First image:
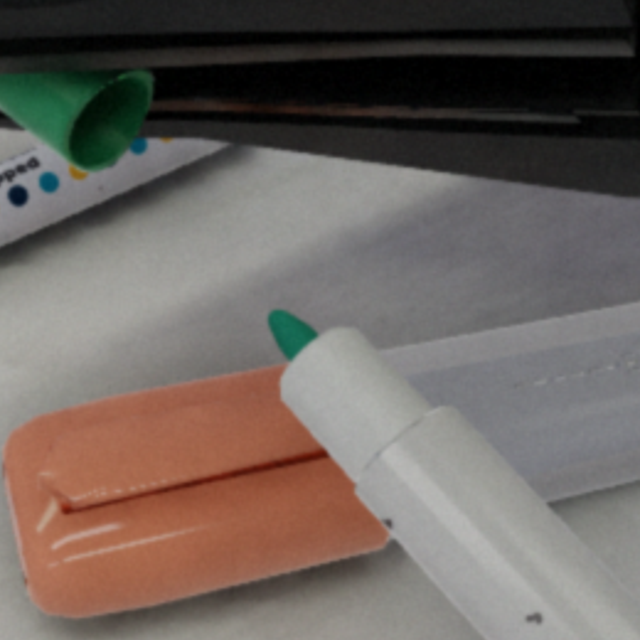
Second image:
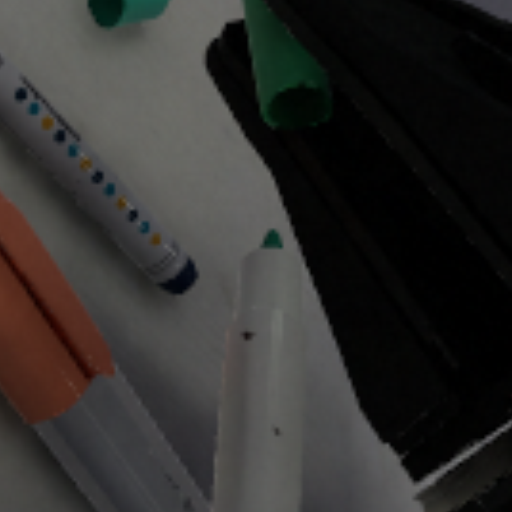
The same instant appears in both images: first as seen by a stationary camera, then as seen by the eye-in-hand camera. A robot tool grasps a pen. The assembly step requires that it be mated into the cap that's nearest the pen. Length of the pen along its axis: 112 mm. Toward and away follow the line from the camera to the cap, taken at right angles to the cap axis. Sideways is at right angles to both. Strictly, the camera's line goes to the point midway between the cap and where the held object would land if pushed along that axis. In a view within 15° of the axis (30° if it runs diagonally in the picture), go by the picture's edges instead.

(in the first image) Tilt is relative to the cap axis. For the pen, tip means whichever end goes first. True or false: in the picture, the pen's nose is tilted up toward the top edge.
True
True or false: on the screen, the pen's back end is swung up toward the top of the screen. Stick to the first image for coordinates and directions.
False
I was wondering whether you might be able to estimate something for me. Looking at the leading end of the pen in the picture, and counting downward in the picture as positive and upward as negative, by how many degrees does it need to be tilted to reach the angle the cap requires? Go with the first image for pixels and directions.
+9°
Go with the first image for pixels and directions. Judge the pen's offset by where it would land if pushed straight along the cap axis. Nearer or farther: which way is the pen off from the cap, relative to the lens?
Farther
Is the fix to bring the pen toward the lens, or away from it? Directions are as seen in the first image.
Toward the lens, 6.0 mm.
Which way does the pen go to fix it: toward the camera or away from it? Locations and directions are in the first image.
Toward the camera, 6.0 mm.
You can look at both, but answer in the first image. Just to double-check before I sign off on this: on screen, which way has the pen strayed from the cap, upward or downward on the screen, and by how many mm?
Downward, 4.7 mm
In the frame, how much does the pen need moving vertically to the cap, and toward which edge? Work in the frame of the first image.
4.7 mm, toward the top edge
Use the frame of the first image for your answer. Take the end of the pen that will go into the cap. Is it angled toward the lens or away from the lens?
Toward the lens
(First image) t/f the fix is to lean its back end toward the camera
true
